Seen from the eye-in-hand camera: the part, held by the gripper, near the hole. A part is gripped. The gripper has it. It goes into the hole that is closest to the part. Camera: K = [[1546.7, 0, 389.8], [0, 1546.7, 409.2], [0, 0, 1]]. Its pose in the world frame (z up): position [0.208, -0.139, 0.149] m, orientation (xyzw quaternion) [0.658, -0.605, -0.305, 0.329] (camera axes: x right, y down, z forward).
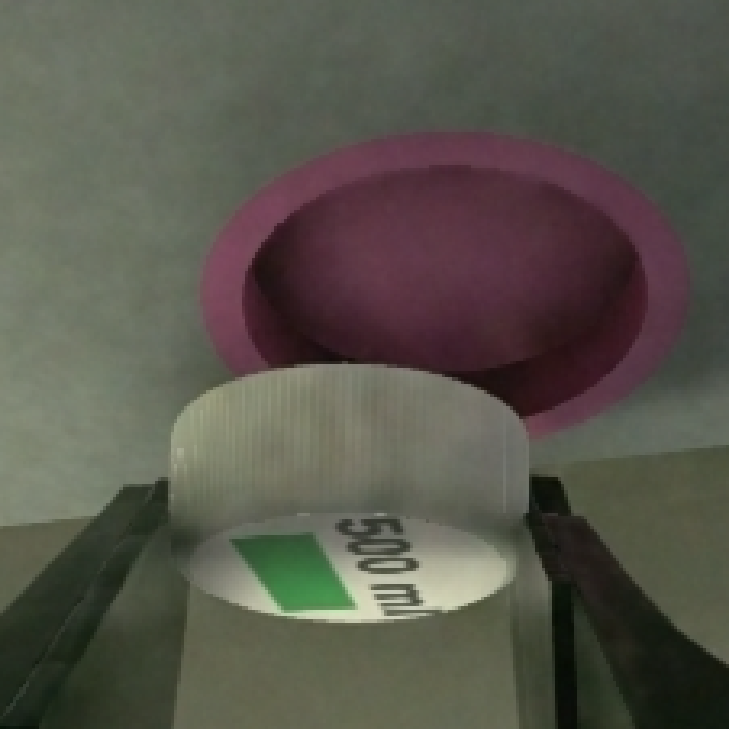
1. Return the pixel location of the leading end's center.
(350, 445)

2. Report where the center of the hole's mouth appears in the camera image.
(444, 311)

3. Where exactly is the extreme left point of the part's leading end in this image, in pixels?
(172, 445)

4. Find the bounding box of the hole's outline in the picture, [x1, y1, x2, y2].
[242, 165, 647, 429]

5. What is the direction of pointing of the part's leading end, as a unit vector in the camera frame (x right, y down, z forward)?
[0.00, -0.90, 0.43]

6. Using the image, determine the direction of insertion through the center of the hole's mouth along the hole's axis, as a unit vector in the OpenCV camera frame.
[0.00, -0.80, 0.60]

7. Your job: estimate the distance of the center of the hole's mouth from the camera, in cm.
14.3 cm

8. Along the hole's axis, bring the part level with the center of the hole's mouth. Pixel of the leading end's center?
(352, 359)

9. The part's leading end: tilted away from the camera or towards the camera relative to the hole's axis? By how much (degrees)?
Towards, 11 degrees

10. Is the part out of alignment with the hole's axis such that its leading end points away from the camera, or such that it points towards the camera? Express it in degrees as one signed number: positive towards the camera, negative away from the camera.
11

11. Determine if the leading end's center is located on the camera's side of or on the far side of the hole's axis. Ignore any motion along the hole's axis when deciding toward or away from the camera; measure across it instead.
Far side

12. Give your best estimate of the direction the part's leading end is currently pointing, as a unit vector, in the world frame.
[0.19, 0.02, -0.98]

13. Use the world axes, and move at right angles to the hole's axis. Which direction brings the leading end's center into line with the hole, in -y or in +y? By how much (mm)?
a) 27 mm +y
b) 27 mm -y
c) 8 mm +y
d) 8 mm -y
d

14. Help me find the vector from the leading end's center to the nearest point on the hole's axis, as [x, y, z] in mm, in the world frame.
[7.9, -8.0, 0.0]

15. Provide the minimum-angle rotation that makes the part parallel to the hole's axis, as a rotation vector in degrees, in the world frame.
[-1, 11, 0]
